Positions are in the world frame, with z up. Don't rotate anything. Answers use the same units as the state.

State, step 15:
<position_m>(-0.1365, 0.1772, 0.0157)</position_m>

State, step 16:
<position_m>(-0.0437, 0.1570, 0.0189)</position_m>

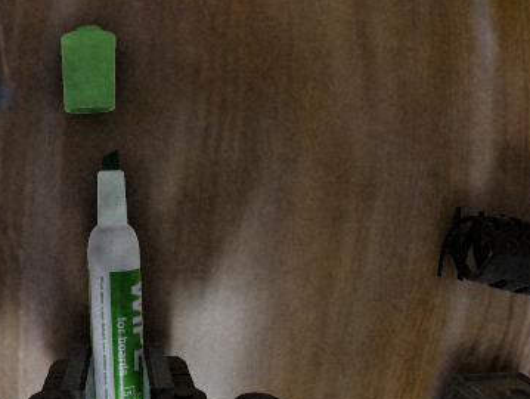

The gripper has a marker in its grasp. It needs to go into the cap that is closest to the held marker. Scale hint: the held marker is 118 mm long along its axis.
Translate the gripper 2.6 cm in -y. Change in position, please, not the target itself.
(0.0000, -0.0260, 0.0000)
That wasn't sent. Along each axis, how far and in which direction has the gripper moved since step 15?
(0.0928, -0.0202, 0.0032)
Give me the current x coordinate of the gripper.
-0.0437 m
